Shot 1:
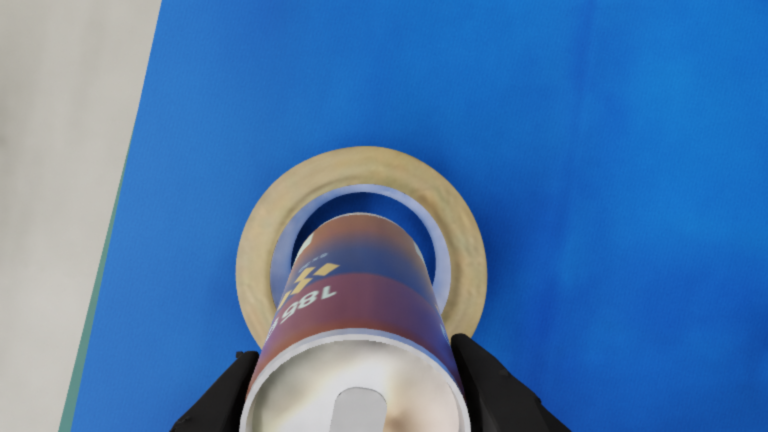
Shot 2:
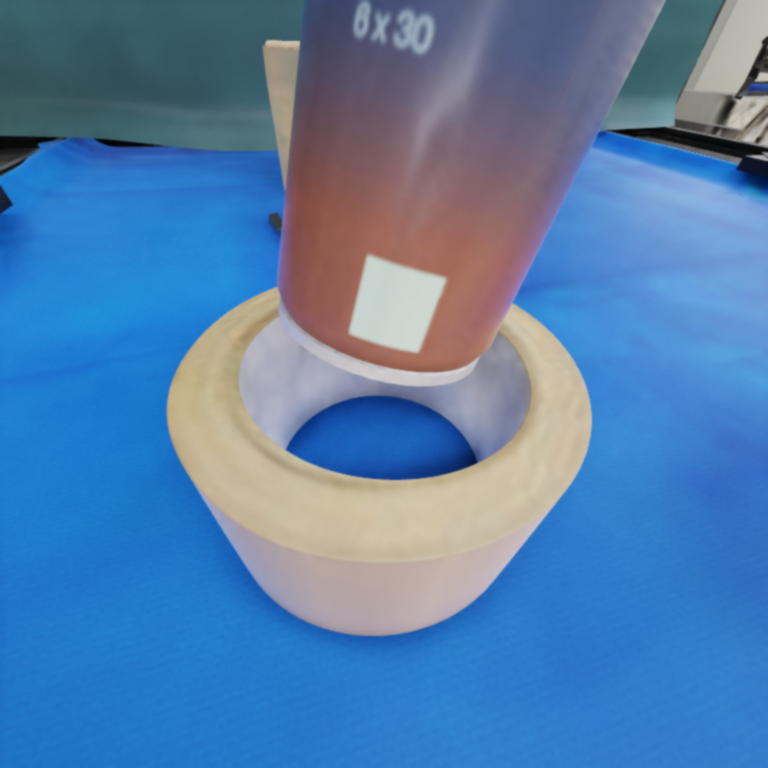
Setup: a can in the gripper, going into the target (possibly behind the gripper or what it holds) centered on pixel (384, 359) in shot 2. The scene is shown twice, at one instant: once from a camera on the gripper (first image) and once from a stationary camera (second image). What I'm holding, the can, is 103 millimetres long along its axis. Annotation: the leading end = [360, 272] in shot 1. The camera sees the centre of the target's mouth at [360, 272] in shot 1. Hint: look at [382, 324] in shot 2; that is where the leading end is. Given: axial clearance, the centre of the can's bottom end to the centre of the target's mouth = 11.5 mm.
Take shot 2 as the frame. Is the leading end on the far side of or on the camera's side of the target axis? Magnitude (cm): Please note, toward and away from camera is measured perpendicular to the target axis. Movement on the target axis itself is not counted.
0.0 cm

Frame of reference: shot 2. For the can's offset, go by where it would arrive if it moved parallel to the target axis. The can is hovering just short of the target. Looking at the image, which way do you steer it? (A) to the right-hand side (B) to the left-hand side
A

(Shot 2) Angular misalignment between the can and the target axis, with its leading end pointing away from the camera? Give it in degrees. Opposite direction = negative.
-9

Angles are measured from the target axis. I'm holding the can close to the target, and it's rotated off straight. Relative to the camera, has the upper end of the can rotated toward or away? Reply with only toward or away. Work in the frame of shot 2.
away

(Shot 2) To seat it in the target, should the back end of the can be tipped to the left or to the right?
left

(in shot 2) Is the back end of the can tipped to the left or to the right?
right
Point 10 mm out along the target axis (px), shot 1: [359, 274]
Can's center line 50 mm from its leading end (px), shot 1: [358, 329]
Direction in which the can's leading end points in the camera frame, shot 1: [-0.03, -0.26, 0.97]
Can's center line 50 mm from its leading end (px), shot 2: [457, 67]
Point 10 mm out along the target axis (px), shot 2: [385, 328]
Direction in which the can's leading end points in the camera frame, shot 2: [-0.26, 0.79, 0.55]
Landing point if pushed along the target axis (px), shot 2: [381, 359]
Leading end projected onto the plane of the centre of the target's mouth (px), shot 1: [360, 270]

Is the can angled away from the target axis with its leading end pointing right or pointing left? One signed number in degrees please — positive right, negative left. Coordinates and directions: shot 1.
-1
